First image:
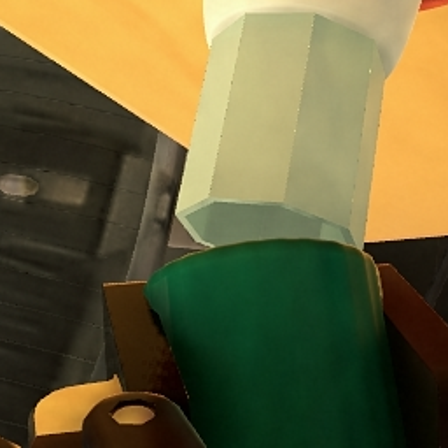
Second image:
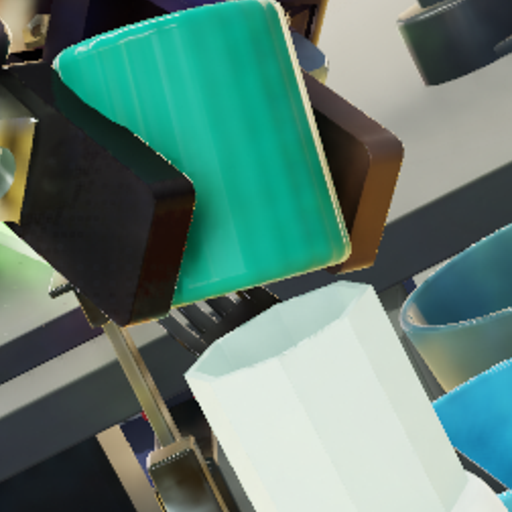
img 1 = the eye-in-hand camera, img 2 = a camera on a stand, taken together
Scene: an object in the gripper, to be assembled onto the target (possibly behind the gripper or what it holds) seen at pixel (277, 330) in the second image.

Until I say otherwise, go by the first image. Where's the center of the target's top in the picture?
[267, 236]
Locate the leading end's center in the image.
[257, 273]
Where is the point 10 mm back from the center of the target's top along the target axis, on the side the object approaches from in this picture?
[256, 298]
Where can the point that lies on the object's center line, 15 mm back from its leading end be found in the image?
[271, 375]
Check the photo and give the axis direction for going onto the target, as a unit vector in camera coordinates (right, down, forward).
[0.23, -0.86, 0.45]
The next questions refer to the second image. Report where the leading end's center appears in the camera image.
[235, 290]
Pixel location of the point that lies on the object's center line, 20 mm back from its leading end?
[198, 153]
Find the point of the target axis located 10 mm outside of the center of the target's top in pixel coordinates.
[245, 267]
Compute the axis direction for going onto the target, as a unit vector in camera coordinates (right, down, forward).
[0.44, 0.87, 0.22]
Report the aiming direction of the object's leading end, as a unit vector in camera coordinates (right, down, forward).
[0.26, 0.97, 0.02]
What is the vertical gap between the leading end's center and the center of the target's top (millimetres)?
7.3
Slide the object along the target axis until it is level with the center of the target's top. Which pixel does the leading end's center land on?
[258, 335]
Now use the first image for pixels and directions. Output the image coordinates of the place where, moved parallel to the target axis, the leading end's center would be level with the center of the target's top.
[265, 227]
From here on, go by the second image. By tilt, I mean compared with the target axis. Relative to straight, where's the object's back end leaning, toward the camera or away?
It's leaning away from the camera.
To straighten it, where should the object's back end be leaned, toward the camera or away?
It should be leaned toward the camera.
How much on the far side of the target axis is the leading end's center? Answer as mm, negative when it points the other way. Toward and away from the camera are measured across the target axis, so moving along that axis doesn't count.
+2.1
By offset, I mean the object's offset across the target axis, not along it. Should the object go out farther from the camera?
No
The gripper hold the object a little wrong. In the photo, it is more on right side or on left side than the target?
Left side
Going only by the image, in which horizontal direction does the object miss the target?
Leftward
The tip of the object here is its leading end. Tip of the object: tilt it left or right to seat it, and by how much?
Right by 12°
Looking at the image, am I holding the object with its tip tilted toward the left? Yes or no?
Yes
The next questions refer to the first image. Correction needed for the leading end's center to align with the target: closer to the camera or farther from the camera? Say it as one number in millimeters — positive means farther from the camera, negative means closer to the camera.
+3.4
